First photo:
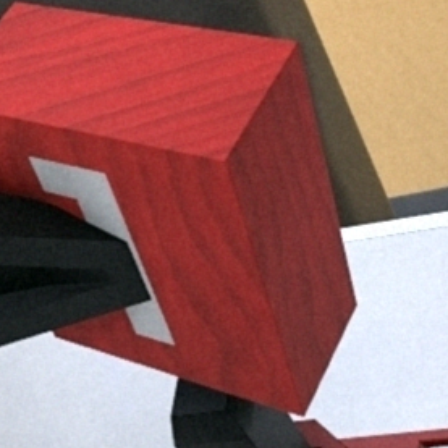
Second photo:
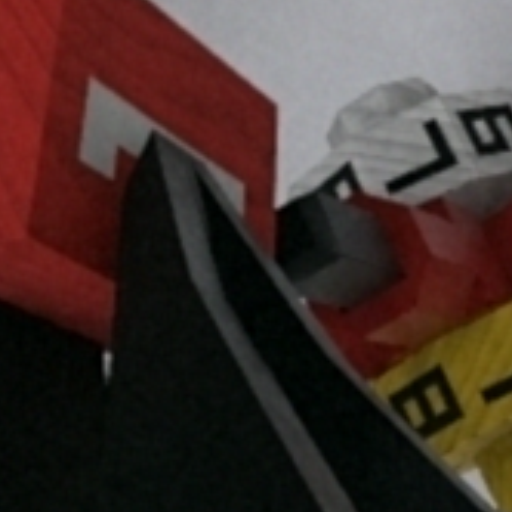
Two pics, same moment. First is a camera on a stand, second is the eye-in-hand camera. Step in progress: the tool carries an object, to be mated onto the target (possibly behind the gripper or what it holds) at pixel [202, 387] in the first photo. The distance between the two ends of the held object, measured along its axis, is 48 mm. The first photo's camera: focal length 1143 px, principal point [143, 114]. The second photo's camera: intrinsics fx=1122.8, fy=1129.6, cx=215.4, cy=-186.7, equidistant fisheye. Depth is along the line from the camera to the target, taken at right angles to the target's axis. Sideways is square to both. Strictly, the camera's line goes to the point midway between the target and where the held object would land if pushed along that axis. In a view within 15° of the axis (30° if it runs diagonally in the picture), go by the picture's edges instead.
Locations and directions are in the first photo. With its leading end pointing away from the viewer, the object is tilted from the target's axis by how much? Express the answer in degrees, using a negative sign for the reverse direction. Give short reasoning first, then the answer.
Leading end at [201, 321]
30 mm back along its center line: [147, 178]
If it were straight, that would be at [104, 180]
The difference has a component of 18.7 px toward the viewer
At about 4.75 px/mm, that's 18.7 / 4.75 = 3.9 mm
Its tail end leans asin(3.9 / 30) = 7° that way, so its leading end points away from the viewer
Answer: 7
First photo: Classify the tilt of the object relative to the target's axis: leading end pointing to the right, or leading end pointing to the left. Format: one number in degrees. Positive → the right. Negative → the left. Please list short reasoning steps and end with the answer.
Leading end at [201, 321]
30 mm back along its center line: [147, 178]
If it were straight, that would be at [104, 180]
The difference has a component of 36.0 px to the right
At about 7.94 px/mm, that's 36.0 / 7.94 = 4.5 mm
Its tail end leans asin(4.5 / 30) = 9° that way, so its leading end points to the left
Answer: -9
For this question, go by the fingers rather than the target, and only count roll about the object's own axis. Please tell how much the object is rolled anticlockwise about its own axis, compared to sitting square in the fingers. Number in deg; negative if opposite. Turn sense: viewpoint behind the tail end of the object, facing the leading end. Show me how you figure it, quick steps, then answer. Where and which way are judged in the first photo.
Across its leading end, its midline runs from [86, 288] to [332, 359]
Square in the fingers, that would run from [72, 316] to [342, 327]
So it's rolled about 15° clockwise
Answer: -15
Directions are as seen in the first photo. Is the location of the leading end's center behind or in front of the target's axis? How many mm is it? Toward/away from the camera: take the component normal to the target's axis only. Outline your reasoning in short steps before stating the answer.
The first photo: leading end at [201, 321], target at [202, 387]
The second photo: leading end at [220, 238], target at [282, 235]
Let g be the gap along the axis, d the offset away from the first photo's camera, and s the offset to the right in the first photo
s ≈ 5.3 mm
In the first photo it looks 7.4 mm out along the axis: 0.68 g + 0.73 d - 0.02 s = 7.4
In the second photo it looks 3.4 mm across the axis (down is positive): 0.99 d - 0.14 s = 3.4
Solving: g = 6.5 mm, d = 4.2 mm
Answer: 4.2 mm behind
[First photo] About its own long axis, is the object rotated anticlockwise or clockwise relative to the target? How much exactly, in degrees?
14 degrees clockwise
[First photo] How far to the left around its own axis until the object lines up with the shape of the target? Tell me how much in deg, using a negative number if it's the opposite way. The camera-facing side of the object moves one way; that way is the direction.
-14
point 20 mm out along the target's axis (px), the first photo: [140, 302]
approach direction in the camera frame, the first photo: [0.44, 0.70, 0.57]
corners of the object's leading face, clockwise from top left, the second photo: [177, 132], [279, 104], [271, 360], [157, 375]
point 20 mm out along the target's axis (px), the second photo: [210, 210]
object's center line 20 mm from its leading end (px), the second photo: [135, 186]
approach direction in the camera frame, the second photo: [0.52, 0.46, 0.72]
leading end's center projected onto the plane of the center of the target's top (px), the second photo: [242, 245]
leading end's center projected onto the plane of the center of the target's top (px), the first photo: [219, 348]
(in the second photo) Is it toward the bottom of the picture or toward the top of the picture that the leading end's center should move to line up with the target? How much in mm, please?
3.3 mm up
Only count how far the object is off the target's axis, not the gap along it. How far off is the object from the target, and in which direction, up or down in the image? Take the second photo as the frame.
3.3 mm down
